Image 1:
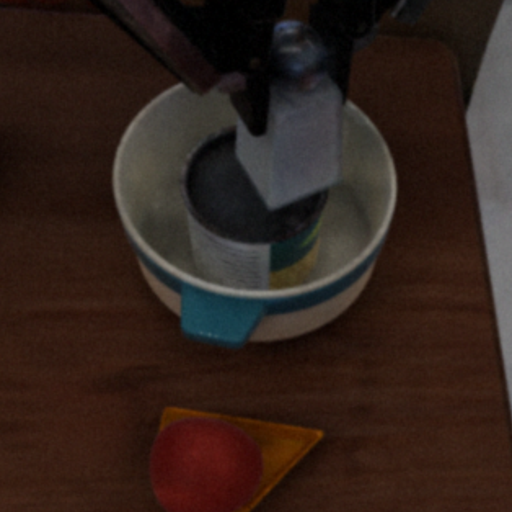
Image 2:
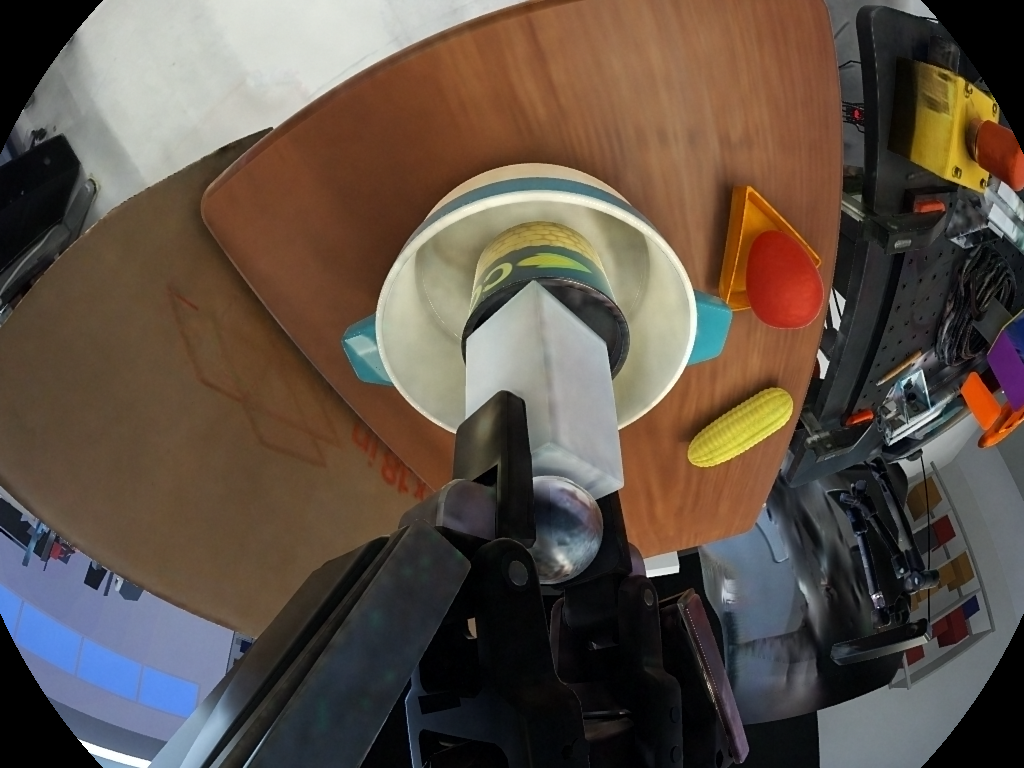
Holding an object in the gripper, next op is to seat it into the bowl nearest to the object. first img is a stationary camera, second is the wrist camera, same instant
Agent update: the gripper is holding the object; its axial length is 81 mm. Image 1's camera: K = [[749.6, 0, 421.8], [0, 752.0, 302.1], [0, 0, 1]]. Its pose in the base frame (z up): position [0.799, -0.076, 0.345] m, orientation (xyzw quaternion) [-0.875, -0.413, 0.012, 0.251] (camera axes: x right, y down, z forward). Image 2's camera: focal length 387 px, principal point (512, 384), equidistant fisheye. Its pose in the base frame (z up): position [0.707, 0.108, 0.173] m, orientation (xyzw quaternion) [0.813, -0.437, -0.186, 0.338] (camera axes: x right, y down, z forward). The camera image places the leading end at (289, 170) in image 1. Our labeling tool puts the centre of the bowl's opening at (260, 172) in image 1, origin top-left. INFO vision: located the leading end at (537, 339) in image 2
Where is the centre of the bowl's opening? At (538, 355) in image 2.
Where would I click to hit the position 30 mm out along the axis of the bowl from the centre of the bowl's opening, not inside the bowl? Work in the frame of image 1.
(260, 129)
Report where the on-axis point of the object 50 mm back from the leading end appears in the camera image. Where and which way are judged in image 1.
(291, 91)
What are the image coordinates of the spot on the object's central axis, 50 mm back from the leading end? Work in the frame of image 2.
(544, 465)
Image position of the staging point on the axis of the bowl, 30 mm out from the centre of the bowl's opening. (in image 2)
(542, 416)
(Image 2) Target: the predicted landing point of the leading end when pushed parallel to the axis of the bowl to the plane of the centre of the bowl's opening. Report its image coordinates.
(536, 327)
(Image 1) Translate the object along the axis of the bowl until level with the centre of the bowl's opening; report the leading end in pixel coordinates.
(288, 179)
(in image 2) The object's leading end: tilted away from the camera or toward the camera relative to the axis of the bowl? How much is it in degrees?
Toward, 1 degree
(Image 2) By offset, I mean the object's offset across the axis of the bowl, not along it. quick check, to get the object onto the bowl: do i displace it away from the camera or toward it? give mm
away from the camera, 13.0 mm
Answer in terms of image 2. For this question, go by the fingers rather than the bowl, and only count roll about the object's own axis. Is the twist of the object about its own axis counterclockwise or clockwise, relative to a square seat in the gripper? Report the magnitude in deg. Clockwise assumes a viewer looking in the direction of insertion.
0 degrees
